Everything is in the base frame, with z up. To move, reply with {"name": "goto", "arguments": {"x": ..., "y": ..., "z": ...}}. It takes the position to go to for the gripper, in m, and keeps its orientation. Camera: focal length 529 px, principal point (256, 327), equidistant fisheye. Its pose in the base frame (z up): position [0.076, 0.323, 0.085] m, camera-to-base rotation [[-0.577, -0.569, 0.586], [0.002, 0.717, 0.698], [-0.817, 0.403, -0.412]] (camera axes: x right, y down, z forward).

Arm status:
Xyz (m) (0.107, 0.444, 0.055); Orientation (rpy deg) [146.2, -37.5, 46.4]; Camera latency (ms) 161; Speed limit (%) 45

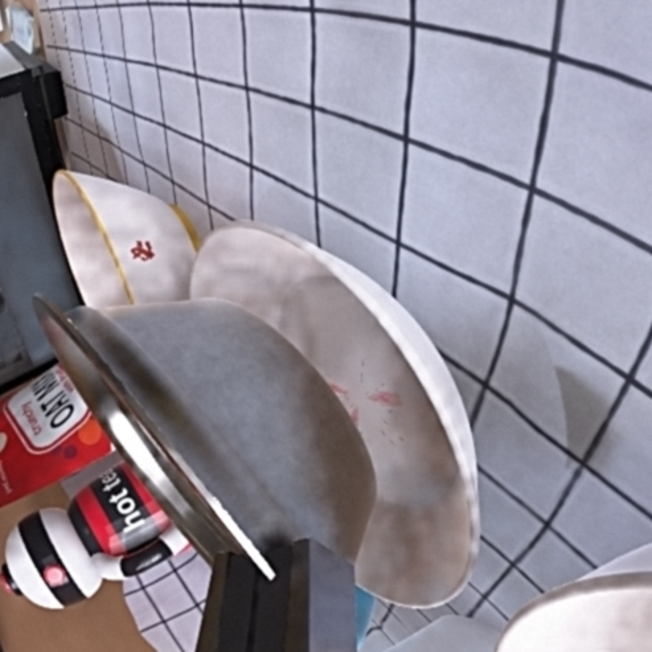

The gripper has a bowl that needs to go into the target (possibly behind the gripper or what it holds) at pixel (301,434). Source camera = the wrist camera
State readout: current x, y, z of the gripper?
(0.107, 0.444, 0.055)

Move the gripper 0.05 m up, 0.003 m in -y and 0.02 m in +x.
{"name": "goto", "arguments": {"x": 0.127, "y": 0.441, "z": 0.105}}
